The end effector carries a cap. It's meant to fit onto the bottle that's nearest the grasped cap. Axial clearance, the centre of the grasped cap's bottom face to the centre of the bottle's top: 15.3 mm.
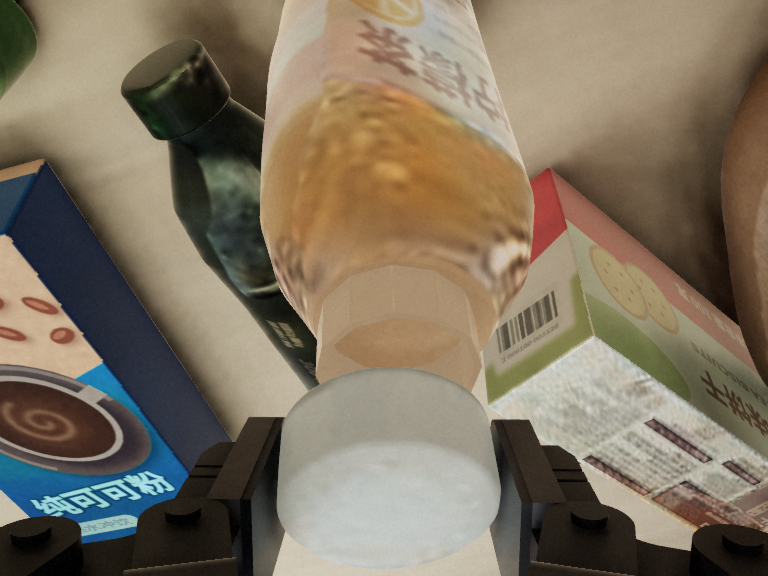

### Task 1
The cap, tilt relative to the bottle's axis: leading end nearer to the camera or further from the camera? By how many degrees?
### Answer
Further, 1 deg
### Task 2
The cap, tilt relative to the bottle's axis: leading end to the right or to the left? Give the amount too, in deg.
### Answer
Left, 2 deg
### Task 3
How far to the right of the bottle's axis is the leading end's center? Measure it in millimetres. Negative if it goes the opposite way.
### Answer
-3.0
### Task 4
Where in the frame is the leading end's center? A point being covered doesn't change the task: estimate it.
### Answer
[385, 435]
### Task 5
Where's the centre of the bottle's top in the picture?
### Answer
[398, 372]
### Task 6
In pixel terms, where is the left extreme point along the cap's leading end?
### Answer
[280, 441]
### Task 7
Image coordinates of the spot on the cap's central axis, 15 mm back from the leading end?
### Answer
[389, 504]
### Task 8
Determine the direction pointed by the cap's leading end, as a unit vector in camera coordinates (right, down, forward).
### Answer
[-0.05, -0.66, 0.75]
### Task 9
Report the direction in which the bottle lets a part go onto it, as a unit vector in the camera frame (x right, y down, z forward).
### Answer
[-0.02, -0.68, 0.73]
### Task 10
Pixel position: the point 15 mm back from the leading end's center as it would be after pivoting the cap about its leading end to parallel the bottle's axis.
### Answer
[386, 505]
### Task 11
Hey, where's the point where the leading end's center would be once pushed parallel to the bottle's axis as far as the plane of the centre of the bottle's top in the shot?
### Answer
[383, 373]
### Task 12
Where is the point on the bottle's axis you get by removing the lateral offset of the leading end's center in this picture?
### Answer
[401, 433]
